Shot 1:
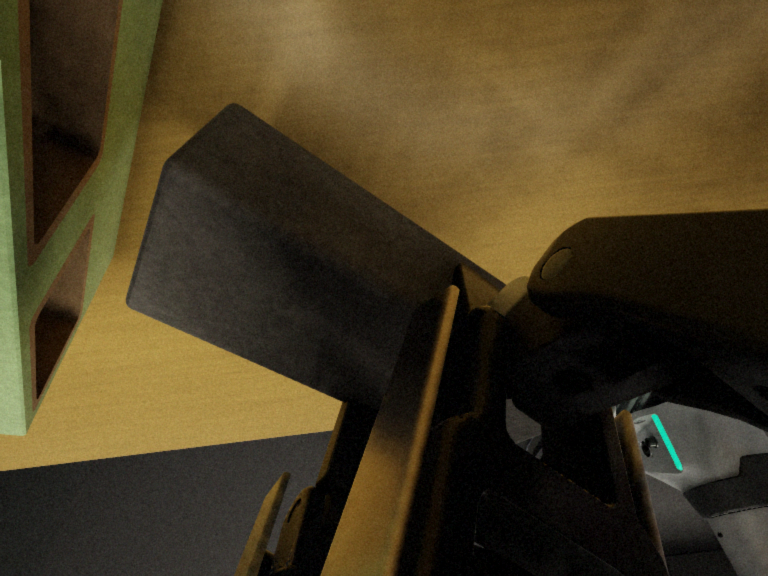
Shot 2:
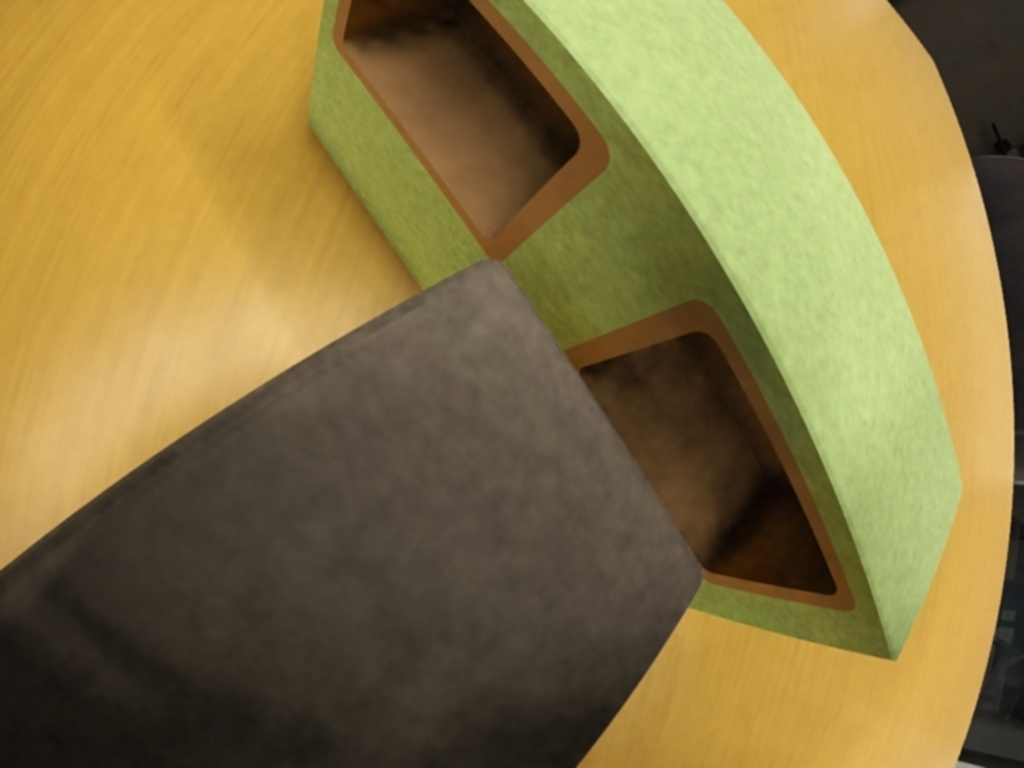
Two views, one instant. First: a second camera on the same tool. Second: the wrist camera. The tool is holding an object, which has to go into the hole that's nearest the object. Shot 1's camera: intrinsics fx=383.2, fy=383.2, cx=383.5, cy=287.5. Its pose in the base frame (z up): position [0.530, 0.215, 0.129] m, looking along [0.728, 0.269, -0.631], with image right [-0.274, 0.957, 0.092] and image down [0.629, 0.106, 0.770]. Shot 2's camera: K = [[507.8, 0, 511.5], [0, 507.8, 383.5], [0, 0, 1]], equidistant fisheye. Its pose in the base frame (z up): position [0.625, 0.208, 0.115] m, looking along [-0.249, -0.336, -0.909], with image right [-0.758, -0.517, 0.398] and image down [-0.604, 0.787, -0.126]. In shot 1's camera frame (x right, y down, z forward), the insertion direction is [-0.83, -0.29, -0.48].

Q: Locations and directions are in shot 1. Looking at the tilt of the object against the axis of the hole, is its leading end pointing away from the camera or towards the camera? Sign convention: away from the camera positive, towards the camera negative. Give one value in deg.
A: +9

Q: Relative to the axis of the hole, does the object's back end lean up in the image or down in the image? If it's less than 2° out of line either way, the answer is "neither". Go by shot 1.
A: down

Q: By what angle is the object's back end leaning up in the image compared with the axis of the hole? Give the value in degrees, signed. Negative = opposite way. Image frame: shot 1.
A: -9

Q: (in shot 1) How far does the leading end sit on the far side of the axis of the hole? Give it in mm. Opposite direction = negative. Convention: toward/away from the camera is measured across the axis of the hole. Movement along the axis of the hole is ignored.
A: +17.3

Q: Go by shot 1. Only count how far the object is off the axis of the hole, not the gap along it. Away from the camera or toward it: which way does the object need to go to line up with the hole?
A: toward

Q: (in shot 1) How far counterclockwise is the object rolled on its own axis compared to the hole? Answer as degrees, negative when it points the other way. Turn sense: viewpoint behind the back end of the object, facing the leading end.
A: 0
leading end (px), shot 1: (173, 206)
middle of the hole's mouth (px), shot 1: (78, 94)
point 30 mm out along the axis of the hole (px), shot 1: (249, 169)
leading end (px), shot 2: (542, 449)
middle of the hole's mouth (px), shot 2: (709, 482)
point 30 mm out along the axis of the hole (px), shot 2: (584, 621)
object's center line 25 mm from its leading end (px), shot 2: (412, 572)
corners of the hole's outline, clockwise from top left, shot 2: (574, 369), (709, 326), (840, 597), (704, 571)
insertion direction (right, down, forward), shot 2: [0.72, -0.57, 0.40]
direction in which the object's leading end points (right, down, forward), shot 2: [0.63, -0.51, 0.59]
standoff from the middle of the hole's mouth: 18.5 mm
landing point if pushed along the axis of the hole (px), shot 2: (625, 375)
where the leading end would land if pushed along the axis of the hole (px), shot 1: (80, 172)
